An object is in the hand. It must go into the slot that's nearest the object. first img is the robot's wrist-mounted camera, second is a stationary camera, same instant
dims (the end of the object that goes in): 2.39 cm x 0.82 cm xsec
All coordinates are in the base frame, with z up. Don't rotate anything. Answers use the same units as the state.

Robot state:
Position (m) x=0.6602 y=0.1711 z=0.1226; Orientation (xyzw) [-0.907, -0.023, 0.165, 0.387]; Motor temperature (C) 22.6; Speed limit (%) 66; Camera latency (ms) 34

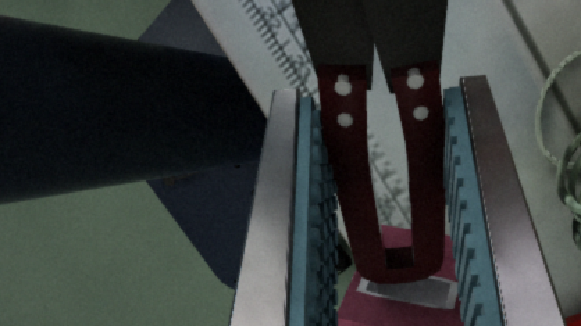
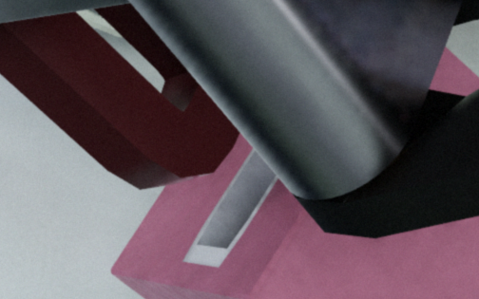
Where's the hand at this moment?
x=0.6602 y=0.1711 z=0.1226
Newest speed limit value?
66%
